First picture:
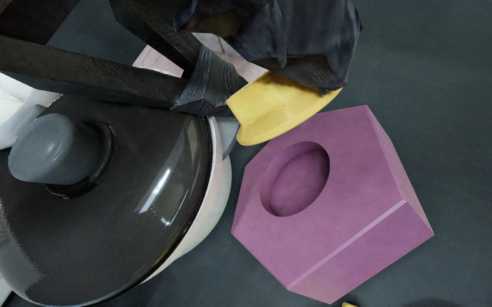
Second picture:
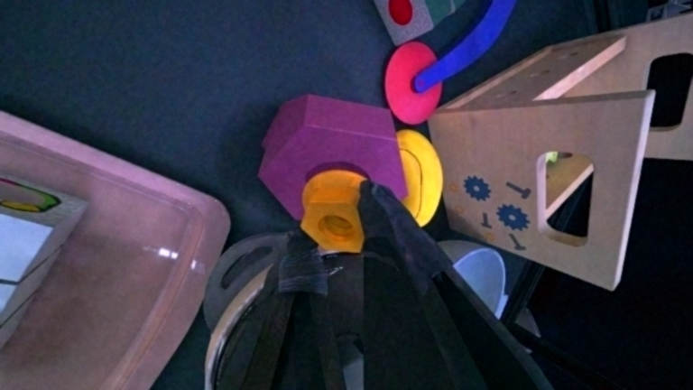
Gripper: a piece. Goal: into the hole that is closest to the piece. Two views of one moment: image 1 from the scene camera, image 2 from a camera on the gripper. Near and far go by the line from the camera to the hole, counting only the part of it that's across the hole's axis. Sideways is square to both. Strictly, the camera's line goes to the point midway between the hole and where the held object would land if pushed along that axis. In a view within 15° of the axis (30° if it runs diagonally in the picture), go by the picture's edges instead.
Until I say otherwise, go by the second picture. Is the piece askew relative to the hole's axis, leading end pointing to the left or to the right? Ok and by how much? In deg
15.1° right
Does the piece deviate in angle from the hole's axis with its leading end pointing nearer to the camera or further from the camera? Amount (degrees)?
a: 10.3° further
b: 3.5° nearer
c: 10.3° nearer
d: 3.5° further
a
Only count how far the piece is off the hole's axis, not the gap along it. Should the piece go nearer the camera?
No
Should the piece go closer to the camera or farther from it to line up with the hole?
Farther
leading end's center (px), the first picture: (286, 111)
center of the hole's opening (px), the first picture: (289, 175)
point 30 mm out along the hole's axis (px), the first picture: (238, 136)
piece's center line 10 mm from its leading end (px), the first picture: (268, 82)
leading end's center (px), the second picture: (344, 205)
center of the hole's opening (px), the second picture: (337, 187)
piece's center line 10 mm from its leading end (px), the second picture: (337, 223)
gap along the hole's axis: 28 mm
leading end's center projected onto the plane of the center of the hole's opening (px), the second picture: (343, 159)
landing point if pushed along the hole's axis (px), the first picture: (333, 158)
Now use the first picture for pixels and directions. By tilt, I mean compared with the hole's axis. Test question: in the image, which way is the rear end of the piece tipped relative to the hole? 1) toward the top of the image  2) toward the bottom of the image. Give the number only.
1
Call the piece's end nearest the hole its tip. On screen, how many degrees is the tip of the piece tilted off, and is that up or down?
15.2°, down
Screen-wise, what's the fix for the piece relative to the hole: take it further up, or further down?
Take it further down on the screen.
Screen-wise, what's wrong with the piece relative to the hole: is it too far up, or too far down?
It's too far up on the screen.
